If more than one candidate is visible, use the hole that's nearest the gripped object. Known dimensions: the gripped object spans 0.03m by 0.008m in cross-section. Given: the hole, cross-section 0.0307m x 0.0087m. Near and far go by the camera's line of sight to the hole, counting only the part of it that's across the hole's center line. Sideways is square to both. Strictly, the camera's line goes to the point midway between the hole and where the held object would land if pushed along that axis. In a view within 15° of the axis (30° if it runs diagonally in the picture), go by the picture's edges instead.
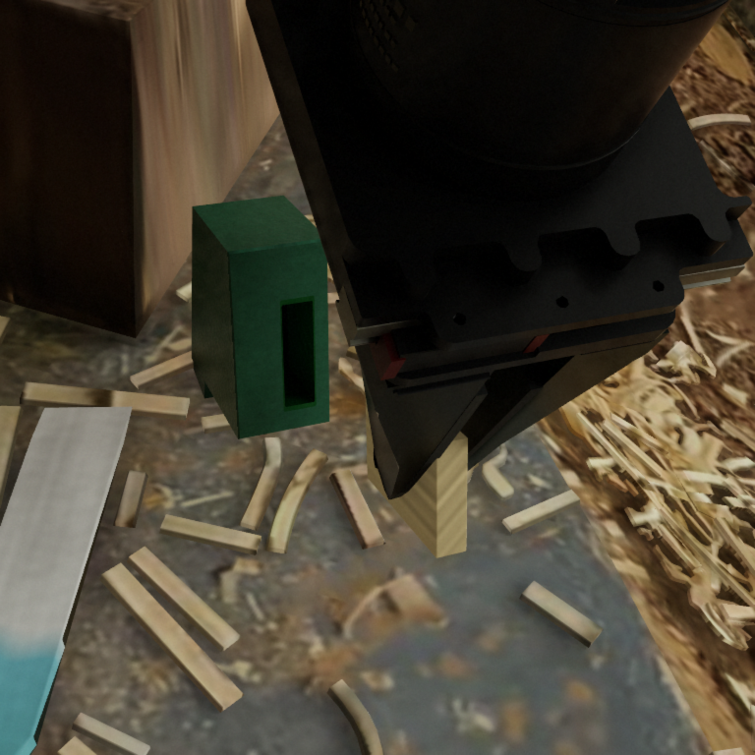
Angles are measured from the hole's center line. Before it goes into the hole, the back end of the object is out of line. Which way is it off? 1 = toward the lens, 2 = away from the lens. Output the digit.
1
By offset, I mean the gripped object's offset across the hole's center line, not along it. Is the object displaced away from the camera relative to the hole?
Yes
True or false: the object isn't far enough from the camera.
False
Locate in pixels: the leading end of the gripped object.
[379, 424]
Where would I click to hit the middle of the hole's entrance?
[298, 354]
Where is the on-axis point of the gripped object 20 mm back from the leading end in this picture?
[410, 456]
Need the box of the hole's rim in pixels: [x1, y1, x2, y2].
[281, 300, 314, 407]
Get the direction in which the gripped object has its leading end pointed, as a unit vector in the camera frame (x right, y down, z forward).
[-0.38, -0.36, 0.86]
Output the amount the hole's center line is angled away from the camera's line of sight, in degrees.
32
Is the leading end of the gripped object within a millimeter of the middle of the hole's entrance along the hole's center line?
No
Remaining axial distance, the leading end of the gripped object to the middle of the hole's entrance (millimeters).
23 mm
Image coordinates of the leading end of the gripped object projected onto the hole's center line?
[327, 392]
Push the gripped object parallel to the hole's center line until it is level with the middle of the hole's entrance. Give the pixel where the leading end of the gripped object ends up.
[348, 386]
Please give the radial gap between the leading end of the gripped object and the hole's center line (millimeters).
19
